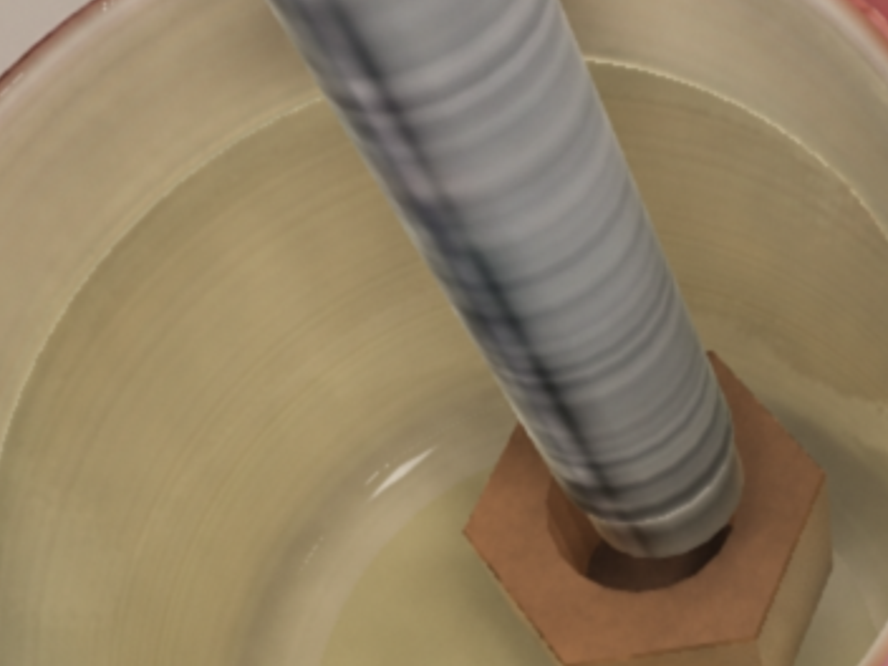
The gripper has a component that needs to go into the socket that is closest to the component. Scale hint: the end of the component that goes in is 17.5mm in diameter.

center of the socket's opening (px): [641, 500]
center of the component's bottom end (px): [670, 499]
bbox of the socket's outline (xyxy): [545, 413, 738, 592]
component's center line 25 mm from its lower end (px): [591, 343]
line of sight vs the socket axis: 25°
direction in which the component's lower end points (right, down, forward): [0.31, 0.56, 0.77]
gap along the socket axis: 2.0 mm
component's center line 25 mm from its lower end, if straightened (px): [634, 379]
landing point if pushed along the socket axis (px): [673, 507]
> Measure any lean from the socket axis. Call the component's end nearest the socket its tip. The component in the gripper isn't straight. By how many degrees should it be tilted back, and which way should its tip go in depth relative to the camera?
12°, tip away from the camera
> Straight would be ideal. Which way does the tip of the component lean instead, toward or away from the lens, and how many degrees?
Toward the lens, 12°
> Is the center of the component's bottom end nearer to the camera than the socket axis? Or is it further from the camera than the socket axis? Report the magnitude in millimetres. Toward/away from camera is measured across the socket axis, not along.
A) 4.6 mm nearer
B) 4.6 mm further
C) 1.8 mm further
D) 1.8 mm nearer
D
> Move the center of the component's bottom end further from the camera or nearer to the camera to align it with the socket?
further
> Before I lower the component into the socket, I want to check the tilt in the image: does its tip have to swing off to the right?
No
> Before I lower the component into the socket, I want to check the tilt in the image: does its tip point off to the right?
Yes
